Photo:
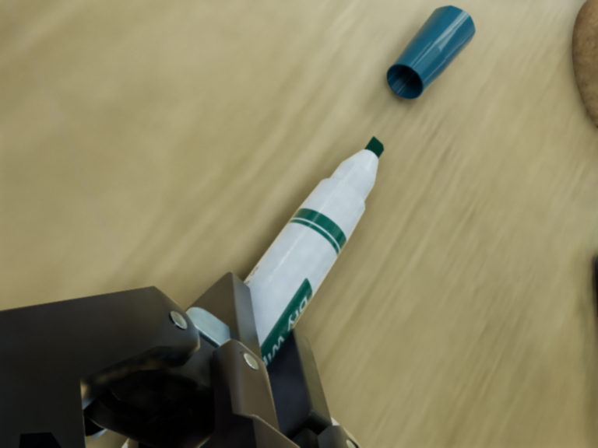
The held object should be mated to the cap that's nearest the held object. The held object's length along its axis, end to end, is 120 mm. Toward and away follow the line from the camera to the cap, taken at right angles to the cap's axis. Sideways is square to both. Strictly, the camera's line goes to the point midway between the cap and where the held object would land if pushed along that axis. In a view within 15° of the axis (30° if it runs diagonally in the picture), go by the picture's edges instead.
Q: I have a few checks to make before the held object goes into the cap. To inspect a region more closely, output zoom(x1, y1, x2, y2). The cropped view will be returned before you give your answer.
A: zoom(320, 20, 490, 190)
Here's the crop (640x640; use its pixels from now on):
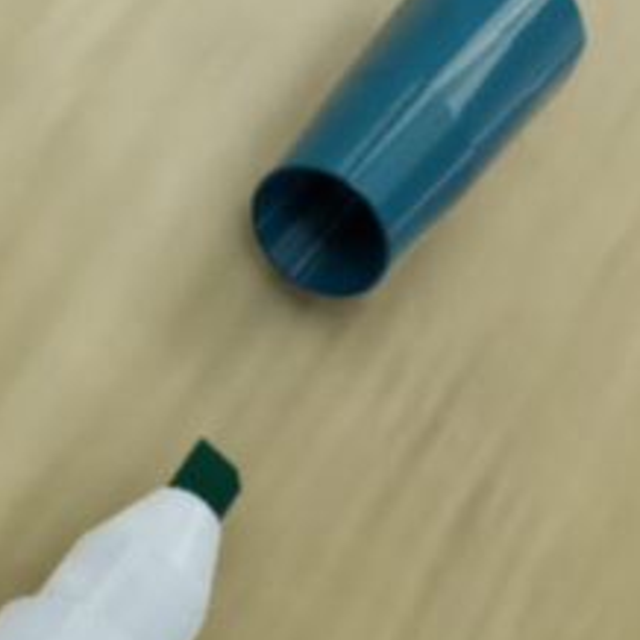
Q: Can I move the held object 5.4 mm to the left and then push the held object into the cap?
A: Not yet. Tilt the held object's back end 4° to the left and 3° toward the viewer, pivoting on its leading end. Then make that move, and guide it straight in.
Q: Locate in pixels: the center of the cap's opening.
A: (319, 233)
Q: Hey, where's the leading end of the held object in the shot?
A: (218, 450)
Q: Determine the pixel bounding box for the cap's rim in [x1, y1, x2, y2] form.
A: [254, 168, 385, 295]
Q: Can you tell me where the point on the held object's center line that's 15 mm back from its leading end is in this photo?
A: (131, 576)
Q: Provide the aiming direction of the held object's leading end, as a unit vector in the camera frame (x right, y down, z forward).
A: [0.52, -0.74, 0.42]
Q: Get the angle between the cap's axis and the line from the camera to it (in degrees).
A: 46°
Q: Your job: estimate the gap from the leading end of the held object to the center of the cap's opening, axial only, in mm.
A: 25.3 mm
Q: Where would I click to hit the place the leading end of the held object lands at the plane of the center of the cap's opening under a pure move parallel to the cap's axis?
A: (363, 275)
